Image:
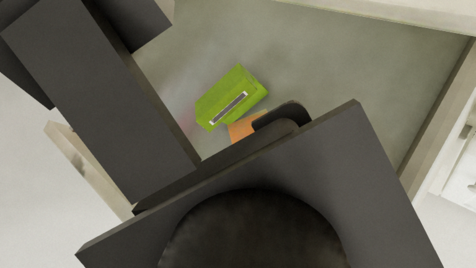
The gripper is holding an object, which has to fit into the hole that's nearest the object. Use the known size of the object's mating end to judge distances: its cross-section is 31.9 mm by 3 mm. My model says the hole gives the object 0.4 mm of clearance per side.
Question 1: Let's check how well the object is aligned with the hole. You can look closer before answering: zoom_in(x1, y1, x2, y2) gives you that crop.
zoom_in(190, 60, 300, 170)
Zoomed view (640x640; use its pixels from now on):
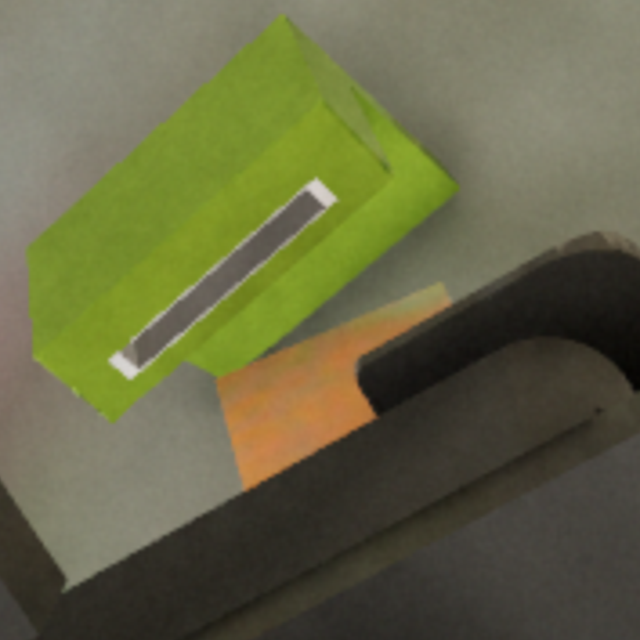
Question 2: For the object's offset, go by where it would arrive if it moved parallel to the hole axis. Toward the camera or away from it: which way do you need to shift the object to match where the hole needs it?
Toward
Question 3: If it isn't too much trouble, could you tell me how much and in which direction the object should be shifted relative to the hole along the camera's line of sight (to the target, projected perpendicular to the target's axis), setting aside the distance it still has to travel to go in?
11 mm toward the camera
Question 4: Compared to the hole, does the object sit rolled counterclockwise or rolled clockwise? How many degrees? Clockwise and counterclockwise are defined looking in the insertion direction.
Clockwise, 17°
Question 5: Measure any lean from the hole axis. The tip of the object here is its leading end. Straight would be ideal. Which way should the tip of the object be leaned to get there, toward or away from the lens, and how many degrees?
Away from the lens, 10°
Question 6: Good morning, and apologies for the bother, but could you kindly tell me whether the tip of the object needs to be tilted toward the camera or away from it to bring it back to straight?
Away
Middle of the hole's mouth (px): [221, 281]
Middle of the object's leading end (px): [330, 337]
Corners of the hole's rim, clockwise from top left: [118, 353], [306, 187], [326, 207], [139, 370]
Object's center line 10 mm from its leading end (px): [347, 387]
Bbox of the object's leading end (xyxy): [214, 279, 447, 394]
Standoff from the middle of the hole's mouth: 3 mm
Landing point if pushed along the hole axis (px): [326, 325]
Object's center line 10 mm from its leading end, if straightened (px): [345, 376]
